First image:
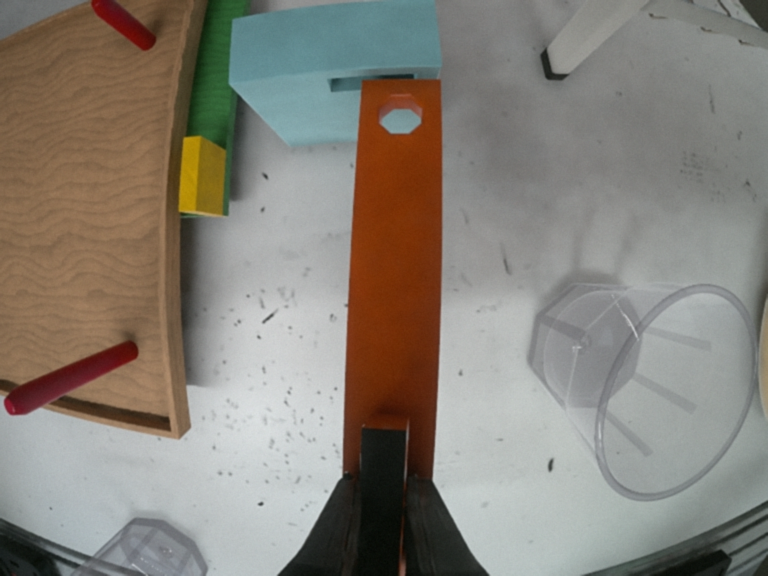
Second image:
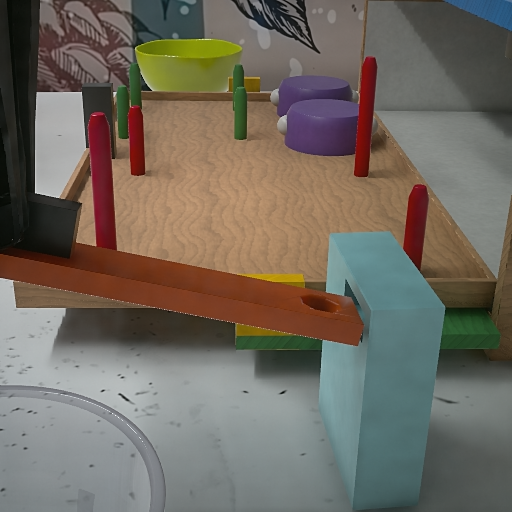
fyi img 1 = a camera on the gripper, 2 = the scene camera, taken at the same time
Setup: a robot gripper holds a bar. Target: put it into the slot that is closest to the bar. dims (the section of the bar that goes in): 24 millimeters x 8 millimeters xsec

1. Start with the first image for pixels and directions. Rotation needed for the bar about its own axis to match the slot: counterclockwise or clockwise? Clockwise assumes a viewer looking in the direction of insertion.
Clockwise
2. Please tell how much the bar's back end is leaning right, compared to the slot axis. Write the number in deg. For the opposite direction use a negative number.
-5
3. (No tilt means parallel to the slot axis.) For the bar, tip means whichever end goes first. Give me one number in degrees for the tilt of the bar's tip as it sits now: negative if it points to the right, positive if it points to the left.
-5°
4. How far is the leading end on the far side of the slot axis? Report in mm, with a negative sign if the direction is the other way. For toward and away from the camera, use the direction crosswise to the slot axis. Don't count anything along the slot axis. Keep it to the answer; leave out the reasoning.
-0.3
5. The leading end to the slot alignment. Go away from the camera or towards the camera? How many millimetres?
Away, 0.3 mm
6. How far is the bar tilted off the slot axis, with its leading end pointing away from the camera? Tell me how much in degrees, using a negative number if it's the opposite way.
13
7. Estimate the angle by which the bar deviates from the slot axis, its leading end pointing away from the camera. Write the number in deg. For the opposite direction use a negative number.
13
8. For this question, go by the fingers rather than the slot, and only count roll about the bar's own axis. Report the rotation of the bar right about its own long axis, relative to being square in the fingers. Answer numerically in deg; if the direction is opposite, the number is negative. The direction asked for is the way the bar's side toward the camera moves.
-6
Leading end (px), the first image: (401, 85)
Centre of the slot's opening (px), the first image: (372, 82)
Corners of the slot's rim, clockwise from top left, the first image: (326, 79), (417, 73), (414, 87), (331, 92)
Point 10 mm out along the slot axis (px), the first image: (374, 111)
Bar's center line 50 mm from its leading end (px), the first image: (397, 240)
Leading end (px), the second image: (354, 321)
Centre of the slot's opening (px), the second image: (353, 309)
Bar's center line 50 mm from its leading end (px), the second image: (210, 292)
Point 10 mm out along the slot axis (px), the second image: (325, 311)
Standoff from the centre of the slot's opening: 1.8 mm
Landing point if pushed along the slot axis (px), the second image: (360, 320)
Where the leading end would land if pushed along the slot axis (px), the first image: (401, 80)
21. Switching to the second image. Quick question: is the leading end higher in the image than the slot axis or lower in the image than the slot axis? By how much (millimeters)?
Lower, 3.9 mm
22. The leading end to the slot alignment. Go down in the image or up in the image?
Up
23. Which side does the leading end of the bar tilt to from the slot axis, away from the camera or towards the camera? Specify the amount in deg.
Away, 1°
